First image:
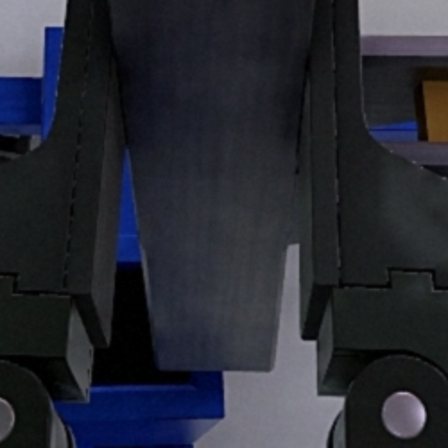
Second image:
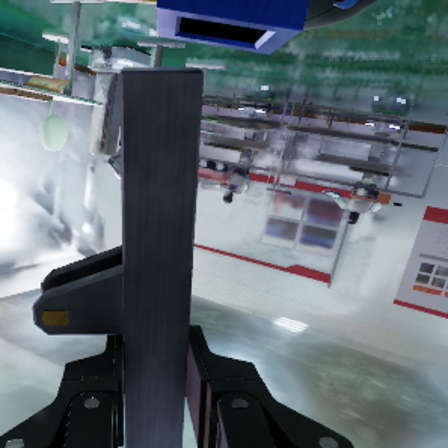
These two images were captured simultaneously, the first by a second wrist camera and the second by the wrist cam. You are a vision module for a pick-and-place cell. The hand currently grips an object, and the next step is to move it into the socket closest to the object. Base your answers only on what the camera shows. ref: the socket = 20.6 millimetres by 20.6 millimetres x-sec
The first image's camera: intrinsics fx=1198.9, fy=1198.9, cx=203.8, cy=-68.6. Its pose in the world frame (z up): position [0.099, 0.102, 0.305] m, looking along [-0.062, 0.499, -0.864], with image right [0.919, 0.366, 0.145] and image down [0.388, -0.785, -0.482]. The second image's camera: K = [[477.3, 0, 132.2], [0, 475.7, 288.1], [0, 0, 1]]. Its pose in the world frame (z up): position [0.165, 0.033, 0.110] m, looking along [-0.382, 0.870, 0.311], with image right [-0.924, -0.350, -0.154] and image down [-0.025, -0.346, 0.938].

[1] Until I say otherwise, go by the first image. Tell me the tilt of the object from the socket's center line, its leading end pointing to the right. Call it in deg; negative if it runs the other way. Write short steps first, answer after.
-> Leading end at (215, 313)
50 mm back along its center line: (214, 183)
If it were straight, that would be at (271, 238)
The difference has a component of 54.7 px to the left
At about 7.13 px/mm, that's 54.7 / 7.13 = 7.7 mm
Its back end leans asin(7.7 / 50) = 9° that way, so its leading end points to the right
Answer: +9
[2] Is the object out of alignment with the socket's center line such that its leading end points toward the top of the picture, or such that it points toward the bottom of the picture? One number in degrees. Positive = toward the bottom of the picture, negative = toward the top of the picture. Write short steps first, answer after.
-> Leading end at (215, 313)
50 mm back along its center line: (214, 183)
If it were straight, that would be at (271, 238)
The difference has a component of 55.1 px toward the top of the picture
At about 7.13 px/mm, that's 55.1 / 7.13 = 7.7 mm
Its back end leans asin(7.7 / 50) = 9° that way, so its leading end points toward the bottom of the picture
Answer: +9
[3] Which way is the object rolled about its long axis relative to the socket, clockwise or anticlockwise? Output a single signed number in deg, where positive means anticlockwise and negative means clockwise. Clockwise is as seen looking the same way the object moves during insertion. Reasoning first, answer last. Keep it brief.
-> Across its leading end, its midline runs from (157, 312) to (273, 315)
Matched to the socket, that would run from (157, 317) to (273, 310)
So it's rolled about 4° clockwise
Answer: -4
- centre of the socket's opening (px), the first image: (132, 324)
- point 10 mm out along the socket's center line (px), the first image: (137, 312)
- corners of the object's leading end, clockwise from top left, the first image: (160, 257), (272, 259), (274, 373), (155, 371)
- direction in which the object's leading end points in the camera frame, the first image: [0.01, 0.62, 0.79]
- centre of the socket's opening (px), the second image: (220, 33)
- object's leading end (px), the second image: (159, 68)
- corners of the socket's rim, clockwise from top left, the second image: (179, 16), (272, 31), (255, 48), (176, 35)
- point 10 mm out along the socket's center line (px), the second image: (212, 77)
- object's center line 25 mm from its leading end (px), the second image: (157, 167)
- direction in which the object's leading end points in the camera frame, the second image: [0.00, -0.89, -0.46]
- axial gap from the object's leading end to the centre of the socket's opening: 9.9 mm
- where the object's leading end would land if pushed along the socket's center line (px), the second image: (166, 24)
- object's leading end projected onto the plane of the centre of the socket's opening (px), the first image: (207, 325)
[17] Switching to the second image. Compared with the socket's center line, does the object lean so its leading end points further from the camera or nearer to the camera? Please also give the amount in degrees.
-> 10 degrees nearer
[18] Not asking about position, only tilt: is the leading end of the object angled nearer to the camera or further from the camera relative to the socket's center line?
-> nearer
